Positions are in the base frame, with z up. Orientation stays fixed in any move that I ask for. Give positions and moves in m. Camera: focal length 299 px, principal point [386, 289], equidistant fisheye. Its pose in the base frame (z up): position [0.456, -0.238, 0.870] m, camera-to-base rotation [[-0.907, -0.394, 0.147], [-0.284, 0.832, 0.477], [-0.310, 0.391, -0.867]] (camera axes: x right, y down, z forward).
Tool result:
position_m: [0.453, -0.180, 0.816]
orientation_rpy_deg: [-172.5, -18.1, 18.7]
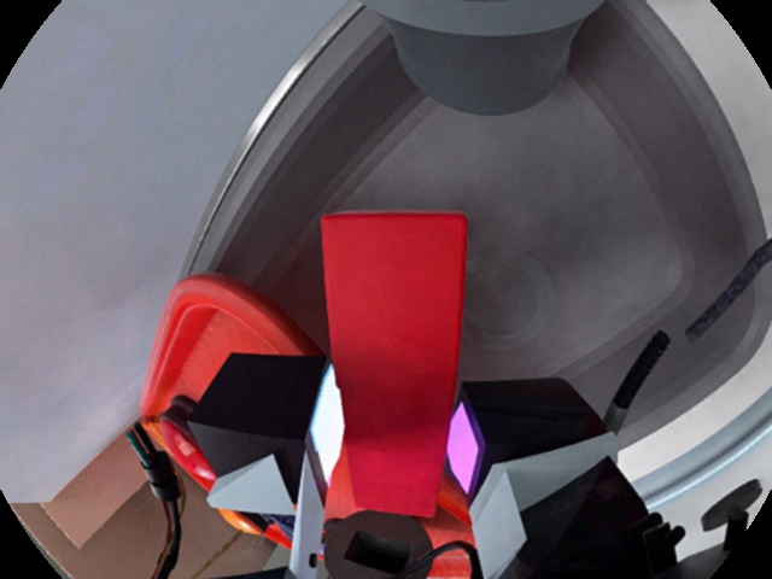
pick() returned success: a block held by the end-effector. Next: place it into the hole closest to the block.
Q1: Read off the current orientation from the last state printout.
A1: [-172.5, -18.1, 18.7]

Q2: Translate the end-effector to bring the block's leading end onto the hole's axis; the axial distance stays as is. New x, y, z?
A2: [0.459, -0.178, 0.822]

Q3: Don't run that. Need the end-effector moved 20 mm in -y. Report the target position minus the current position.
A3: [0.000, -0.020, 0.000]
